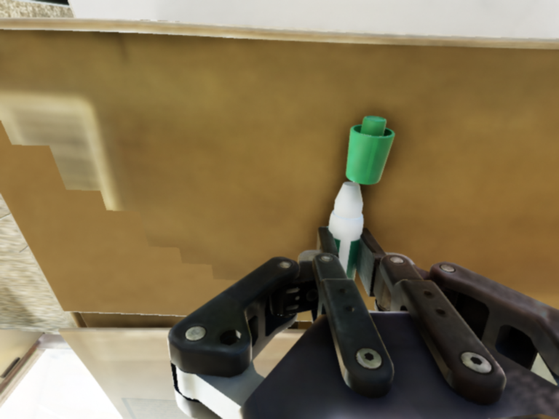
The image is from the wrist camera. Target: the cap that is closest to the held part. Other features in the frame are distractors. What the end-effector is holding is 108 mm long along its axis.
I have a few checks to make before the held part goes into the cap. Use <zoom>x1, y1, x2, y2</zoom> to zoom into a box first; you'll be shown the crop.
<zoom>280, 140, 400, 260</zoom>
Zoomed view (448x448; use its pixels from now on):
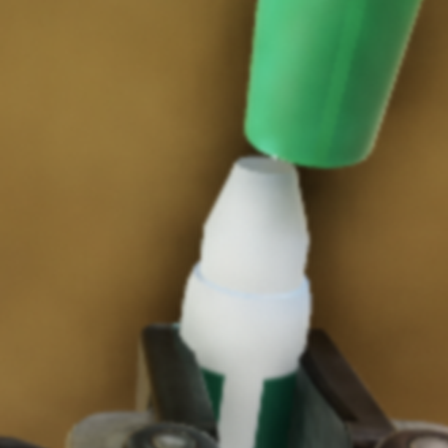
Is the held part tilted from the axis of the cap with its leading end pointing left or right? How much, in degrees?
left, 3°
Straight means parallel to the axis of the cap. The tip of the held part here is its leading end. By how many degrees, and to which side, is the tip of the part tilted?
3° to the left
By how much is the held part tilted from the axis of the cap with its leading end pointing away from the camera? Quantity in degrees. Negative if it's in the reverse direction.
9
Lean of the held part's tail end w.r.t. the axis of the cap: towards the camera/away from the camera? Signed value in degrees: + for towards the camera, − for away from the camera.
9
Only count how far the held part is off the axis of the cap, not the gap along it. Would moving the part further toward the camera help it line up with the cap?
Yes
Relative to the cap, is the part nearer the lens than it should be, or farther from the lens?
Farther
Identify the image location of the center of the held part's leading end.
(265, 165)
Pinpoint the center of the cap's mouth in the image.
(307, 140)
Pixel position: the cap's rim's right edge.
(365, 149)
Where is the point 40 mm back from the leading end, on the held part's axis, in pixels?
(230, 419)
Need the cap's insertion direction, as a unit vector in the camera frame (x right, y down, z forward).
[0.05, -0.85, -0.52]
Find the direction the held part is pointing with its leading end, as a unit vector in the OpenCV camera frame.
[0.04, -0.93, -0.38]
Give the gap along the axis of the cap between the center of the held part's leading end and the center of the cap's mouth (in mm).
6.3 mm
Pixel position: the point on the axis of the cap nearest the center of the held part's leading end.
(298, 183)
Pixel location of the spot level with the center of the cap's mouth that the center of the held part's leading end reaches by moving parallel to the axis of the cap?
(273, 123)
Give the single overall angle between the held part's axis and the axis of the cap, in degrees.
9°
